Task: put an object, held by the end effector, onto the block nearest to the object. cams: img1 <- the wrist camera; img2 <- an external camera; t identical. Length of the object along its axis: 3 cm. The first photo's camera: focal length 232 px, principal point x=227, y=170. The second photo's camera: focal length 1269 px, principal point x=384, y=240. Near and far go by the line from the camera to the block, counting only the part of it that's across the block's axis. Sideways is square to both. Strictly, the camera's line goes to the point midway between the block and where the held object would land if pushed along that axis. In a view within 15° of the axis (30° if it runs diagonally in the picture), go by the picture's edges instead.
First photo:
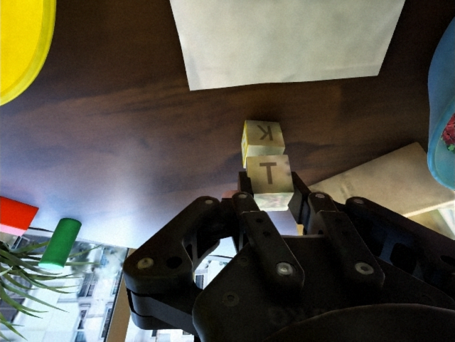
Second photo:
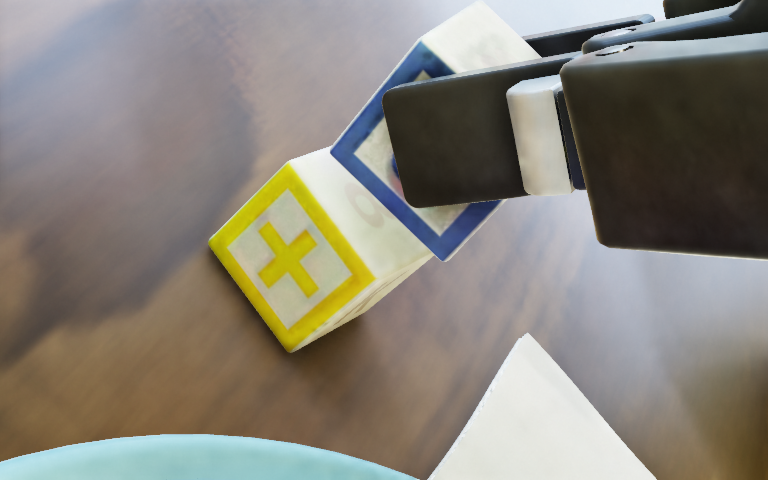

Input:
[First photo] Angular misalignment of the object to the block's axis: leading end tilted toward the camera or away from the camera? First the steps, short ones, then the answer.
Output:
Leading end at x=265, y=166
30 mm back along its center line: x=269, y=202
If it were straight, that would be at x=270, y=200
The difference has a component of 2.1 px away from the camera
At about 0.74 px/mm, that's 2.1 / 0.74 = 2.8 mm
Its tail end leans asin(2.8 / 30) = 5° that way, so its leading end points toward the camera
=> toward

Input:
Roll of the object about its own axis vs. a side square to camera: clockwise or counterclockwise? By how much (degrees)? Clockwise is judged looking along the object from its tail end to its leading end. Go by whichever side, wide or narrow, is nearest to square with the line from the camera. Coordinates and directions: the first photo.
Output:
clockwise, 8°

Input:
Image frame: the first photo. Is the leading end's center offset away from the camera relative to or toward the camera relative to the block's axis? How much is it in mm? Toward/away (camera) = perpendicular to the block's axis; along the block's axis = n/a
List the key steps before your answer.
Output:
The first photo: leading end at x=265, y=166, block at x=263, y=158
The second photo: leading end at x=415, y=181, block at x=374, y=201
Let g be the gap along the axis, d the offset away from the first photo's camera, and s the offset to the right in the first photo
s ≈ 0.6 mm
In the first photo it looks 6.3 mm out along the axis: 0.76 g + 0.65 d = 6.3
In the second photo it looks 2.5 mm across the axis (down is positive): -0.99 d + 0.12 s = 2.5
Solving: g = 10.4 mm, d = -2.5 mm
=> toward, 2.5 mm

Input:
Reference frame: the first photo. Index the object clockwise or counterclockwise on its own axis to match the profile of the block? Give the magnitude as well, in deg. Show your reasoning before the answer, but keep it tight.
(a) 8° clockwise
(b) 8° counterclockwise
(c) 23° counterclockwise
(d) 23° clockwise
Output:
Across its leading end, its midline runs from x=245, y=167 to x=285, y=165
Matched to the block, that would run from x=245, y=165 to x=284, y=167
So it's rolled about 8° counterclockwise
=> a
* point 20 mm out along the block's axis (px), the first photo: x=266, y=178
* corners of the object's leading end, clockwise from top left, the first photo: x=245, y=155, x=288, y=153, x=282, y=176, x=245, y=177
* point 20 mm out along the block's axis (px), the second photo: x=439, y=142
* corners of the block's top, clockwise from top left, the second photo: x=288, y=159, x=367, y=128, x=453, y=240, x=380, y=282
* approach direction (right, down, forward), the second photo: [-0.62, 0.54, 0.57]
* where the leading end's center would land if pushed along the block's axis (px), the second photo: x=382, y=211
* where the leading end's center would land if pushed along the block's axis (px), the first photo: x=263, y=156
